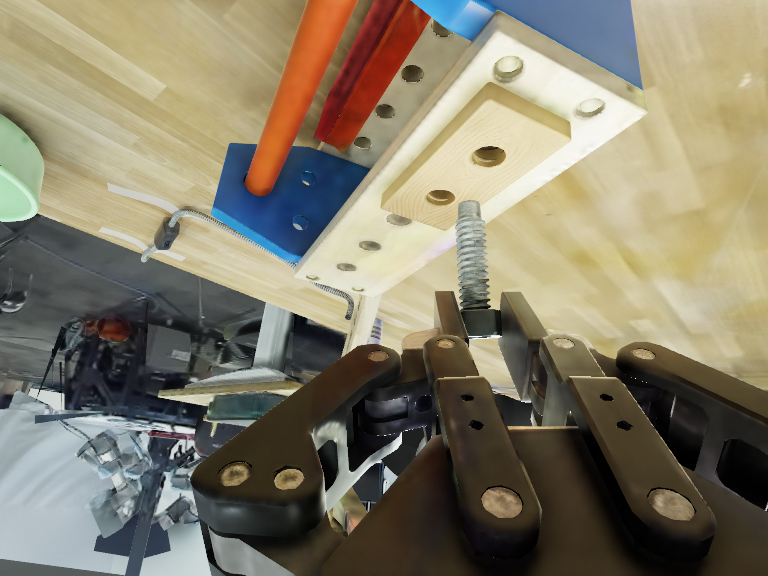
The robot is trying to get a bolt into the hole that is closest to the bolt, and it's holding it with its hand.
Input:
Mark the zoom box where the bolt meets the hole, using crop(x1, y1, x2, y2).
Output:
crop(380, 100, 620, 340)
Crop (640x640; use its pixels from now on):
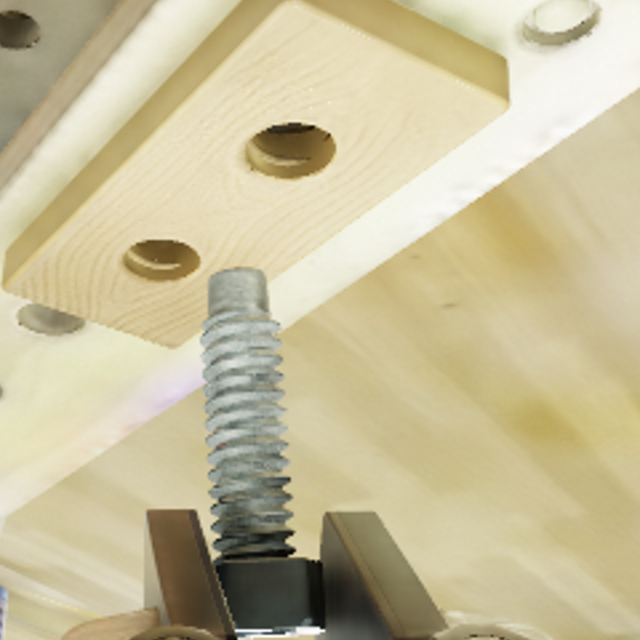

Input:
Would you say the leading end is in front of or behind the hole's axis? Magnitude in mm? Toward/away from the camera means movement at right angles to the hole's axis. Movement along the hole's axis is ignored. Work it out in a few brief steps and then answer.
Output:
Leading end at (236, 275), hole at (290, 152)
Gap along the axis ≈ 25.3 mm
Pushed straight in, it lands at (241, 130)
Its miss has a component of 23.9 px toward the viewer
Scale that way ≈ 4.23 px/mm
Offset = 23.9 / 4.23 = 5.7 mm
Final answer: 5.7 mm in front

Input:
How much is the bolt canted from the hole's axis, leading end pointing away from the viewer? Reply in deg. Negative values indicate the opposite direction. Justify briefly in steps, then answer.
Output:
If it were straight, the bolt would be seen about 58° from end-on
It's seen about 71° from end-on
Its tail end leans 71 - 58 = 13° away from the viewer, so its leading end points toward the viewer
Final answer: -13

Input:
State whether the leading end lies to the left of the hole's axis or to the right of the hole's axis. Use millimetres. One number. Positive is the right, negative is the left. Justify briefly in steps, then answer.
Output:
Leading end at (236, 275), hole at (290, 152)
Gap along the axis ≈ 25.3 mm
Pushed straight in, it lands at (241, 130)
Its miss has a component of 49.8 px to the left
Scale that way ≈ 6.75 px/mm
Offset = 49.8 / 6.75 = 7.4 mm
Final answer: -7.4

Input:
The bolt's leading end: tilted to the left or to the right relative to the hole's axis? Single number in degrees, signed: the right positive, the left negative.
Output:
-5

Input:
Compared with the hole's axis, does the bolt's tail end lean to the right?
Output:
yes

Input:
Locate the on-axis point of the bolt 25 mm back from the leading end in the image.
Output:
(247, 446)

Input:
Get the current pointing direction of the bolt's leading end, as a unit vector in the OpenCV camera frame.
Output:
[-0.03, -0.98, 0.17]

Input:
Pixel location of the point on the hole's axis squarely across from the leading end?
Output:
(288, 295)

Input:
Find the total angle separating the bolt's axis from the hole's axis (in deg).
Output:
14
